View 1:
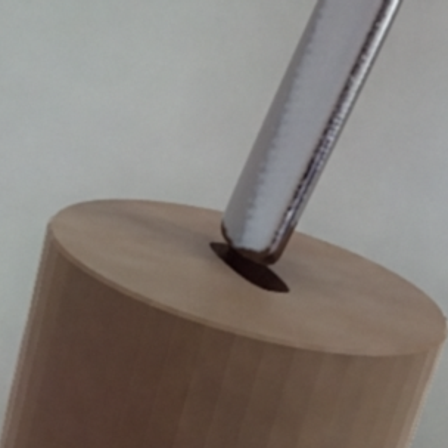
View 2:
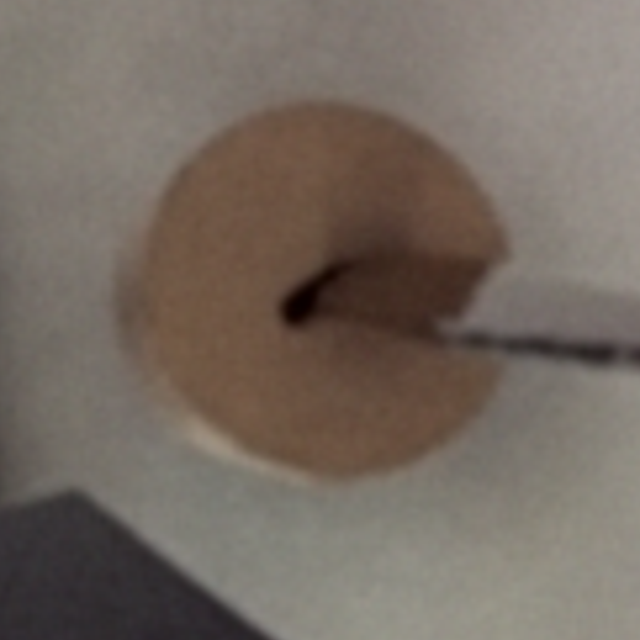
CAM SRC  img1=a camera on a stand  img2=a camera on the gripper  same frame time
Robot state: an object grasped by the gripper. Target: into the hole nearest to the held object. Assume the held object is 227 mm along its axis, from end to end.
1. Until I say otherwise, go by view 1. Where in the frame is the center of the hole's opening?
[248, 266]

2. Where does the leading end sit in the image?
[244, 250]

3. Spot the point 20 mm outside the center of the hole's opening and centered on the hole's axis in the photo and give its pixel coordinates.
[282, 144]

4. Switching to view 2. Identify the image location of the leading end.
[355, 280]

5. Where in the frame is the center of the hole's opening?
[337, 288]

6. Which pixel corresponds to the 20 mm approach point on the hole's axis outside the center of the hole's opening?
[369, 279]

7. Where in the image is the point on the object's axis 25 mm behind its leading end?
[411, 291]

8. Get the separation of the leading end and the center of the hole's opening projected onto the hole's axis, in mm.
1.5

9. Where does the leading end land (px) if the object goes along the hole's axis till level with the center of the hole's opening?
[353, 281]

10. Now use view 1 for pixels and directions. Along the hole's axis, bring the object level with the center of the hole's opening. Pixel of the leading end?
[241, 259]

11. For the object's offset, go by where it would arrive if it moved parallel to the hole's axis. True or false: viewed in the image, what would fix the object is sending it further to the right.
True

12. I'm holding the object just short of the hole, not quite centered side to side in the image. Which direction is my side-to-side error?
Leftward.

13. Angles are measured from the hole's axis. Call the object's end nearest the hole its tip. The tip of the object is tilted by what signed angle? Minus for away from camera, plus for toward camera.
+4.7°

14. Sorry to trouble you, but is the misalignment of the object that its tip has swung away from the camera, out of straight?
No

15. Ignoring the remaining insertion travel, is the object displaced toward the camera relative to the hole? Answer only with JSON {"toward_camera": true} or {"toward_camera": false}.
{"toward_camera": false}

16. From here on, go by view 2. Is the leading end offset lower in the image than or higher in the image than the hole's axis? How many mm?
0.5 mm higher

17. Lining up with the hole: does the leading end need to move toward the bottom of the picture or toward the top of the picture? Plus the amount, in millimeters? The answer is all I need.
0.5 mm down
